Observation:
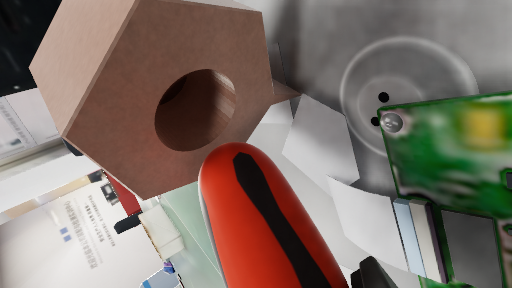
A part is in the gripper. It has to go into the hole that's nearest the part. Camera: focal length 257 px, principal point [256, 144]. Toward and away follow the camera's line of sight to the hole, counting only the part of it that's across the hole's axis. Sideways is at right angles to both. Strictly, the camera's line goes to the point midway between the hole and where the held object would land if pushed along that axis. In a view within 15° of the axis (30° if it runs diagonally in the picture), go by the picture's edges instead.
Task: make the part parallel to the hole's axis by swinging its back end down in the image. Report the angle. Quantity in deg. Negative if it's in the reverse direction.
-17

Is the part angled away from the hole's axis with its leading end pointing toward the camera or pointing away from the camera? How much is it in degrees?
2° away

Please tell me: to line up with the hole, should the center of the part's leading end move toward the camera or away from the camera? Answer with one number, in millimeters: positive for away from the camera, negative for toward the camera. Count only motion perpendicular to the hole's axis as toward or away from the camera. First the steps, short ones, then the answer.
Leading end at [225, 153], hole at [199, 113]
Gap along the axis ≈ 6.4 mm
Pushed straight in, it lands at [213, 143]
Its miss has a component of 30.9 px away from the camera
Scale that way ≈ 2.17 px/mm
Offset = 30.9 / 2.17 = 14.2 mm
Final answer: -14.2
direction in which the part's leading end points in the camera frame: [-0.41, -0.71, 0.56]
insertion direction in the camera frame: [-0.65, -0.54, 0.54]
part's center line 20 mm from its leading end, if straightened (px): [266, 193]
